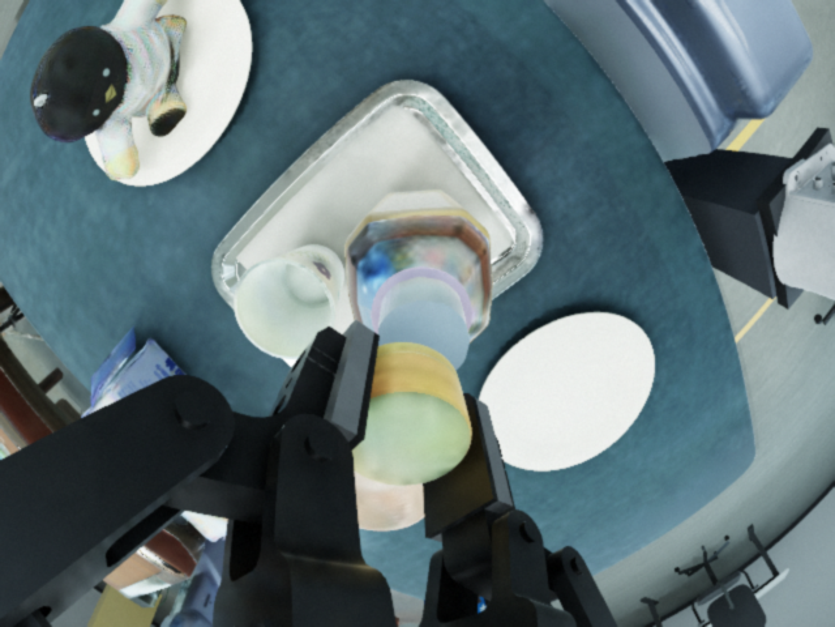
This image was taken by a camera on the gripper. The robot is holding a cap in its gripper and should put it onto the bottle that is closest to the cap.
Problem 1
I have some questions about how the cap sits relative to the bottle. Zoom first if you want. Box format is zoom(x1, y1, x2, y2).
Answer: zoom(280, 250, 520, 490)
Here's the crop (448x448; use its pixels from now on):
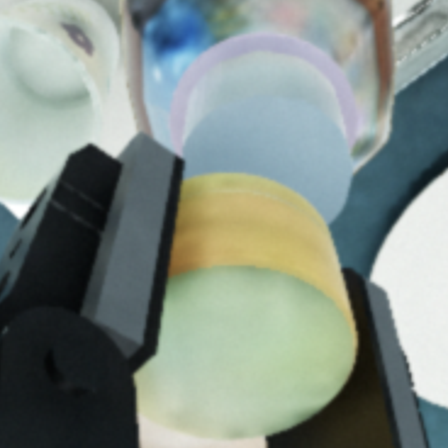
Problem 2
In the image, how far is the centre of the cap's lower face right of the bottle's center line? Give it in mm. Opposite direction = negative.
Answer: -6.0
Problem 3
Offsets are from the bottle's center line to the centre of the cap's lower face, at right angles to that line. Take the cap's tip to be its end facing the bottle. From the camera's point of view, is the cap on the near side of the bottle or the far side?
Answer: The far side.
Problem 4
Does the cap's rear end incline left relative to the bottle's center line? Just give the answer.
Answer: No
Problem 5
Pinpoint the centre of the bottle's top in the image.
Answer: [266, 176]
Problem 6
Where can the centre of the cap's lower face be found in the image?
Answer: [226, 266]
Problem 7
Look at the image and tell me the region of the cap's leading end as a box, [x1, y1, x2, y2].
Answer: [116, 171, 333, 345]
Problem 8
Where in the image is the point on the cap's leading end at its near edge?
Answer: [224, 171]
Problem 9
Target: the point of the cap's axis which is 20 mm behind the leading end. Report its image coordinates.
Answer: [230, 362]
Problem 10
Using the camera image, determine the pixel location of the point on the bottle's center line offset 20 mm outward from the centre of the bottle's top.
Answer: [270, 251]
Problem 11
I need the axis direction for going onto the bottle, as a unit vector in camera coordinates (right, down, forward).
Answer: [-0.01, -0.40, 0.91]
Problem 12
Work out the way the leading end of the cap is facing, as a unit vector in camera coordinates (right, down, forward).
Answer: [-0.07, -0.41, 0.91]
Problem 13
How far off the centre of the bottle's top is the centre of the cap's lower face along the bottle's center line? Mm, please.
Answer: 10.3 mm
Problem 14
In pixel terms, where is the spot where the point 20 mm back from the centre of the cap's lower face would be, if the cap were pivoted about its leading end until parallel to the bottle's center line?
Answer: [221, 362]
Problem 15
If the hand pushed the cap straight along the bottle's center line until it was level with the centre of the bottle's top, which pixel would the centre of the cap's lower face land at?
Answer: [227, 228]
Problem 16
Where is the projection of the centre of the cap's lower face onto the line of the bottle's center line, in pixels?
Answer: [268, 211]
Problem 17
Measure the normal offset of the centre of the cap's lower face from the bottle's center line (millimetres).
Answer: 11.3 mm
